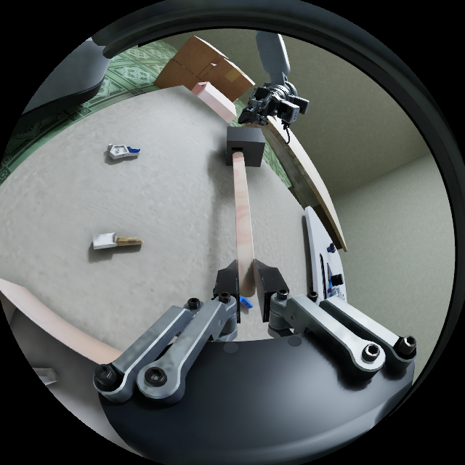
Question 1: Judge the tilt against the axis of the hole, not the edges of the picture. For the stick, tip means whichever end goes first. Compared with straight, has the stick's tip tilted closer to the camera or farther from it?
Farther from the camera.
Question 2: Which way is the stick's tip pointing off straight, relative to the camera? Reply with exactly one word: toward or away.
away
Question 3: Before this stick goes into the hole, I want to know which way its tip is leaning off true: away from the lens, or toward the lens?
Away from the lens
